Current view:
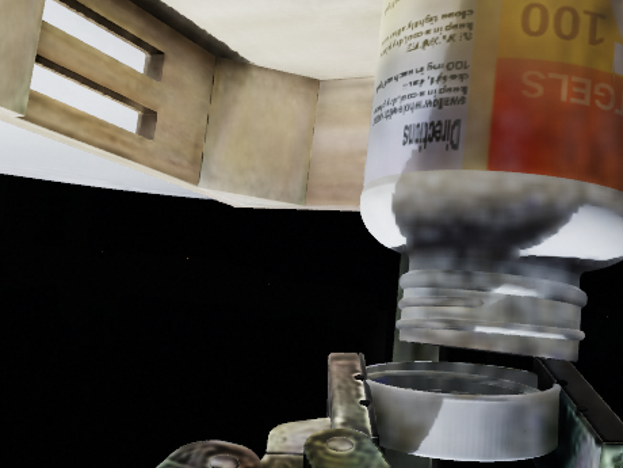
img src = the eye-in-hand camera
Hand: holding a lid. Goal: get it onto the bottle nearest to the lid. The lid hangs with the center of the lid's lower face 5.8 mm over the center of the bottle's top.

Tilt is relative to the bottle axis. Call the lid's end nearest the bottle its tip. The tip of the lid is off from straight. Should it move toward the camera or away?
away
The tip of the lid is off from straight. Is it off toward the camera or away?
toward
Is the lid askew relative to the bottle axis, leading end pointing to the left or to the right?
left
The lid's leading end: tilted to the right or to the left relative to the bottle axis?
left
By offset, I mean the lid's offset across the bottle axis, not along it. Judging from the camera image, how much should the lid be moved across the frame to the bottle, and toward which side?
5.4 mm toward the right
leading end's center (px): (455, 376)
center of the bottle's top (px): (485, 351)
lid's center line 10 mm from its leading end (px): (454, 426)
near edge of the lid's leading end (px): (452, 395)
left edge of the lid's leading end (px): (357, 370)
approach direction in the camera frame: [0.12, -0.98, 0.14]
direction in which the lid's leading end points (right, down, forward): [0.02, -1.00, 0.03]
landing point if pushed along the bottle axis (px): (458, 347)
